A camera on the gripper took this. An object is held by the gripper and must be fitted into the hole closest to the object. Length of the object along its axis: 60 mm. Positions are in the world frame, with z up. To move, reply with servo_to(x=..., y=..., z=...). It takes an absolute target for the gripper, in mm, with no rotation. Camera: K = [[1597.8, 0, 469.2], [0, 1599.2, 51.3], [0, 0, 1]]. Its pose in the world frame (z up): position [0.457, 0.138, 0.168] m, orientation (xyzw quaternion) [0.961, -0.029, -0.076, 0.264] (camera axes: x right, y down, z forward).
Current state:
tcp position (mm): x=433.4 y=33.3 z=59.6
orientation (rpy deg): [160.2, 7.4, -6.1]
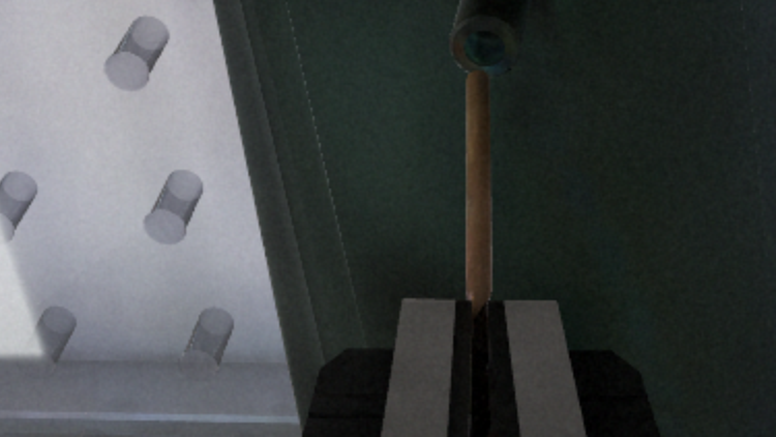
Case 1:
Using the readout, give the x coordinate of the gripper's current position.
433.4

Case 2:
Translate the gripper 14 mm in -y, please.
servo_to(x=433.4, y=19.3, z=59.6)
